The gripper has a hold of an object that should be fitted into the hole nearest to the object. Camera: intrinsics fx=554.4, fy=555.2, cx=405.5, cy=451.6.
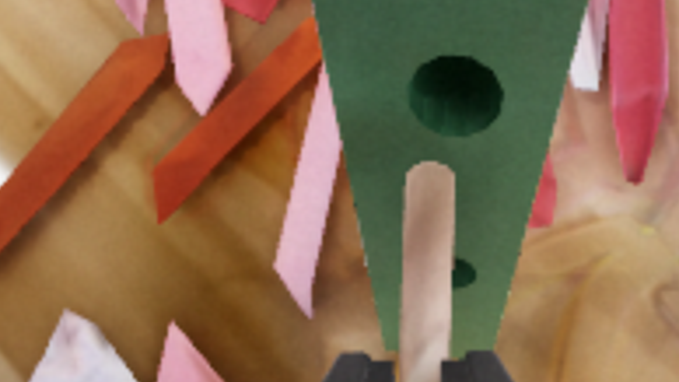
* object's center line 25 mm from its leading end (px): (424, 354)
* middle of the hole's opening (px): (454, 99)

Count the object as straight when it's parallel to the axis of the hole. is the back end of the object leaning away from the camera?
yes

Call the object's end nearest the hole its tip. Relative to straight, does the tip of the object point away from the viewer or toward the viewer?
toward

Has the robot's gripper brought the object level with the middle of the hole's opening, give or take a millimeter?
no
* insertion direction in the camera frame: [0.14, -0.97, 0.21]

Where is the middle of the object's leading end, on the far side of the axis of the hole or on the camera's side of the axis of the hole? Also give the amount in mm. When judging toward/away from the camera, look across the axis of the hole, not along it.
far side, 4 mm

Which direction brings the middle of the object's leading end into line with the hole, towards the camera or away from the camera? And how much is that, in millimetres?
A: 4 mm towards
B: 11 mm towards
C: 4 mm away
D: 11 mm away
A
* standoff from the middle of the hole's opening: 8 mm
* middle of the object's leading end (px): (430, 172)
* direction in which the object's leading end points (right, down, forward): [0.04, -1.00, -0.01]
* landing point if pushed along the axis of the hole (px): (438, 121)
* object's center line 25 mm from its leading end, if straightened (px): (405, 340)
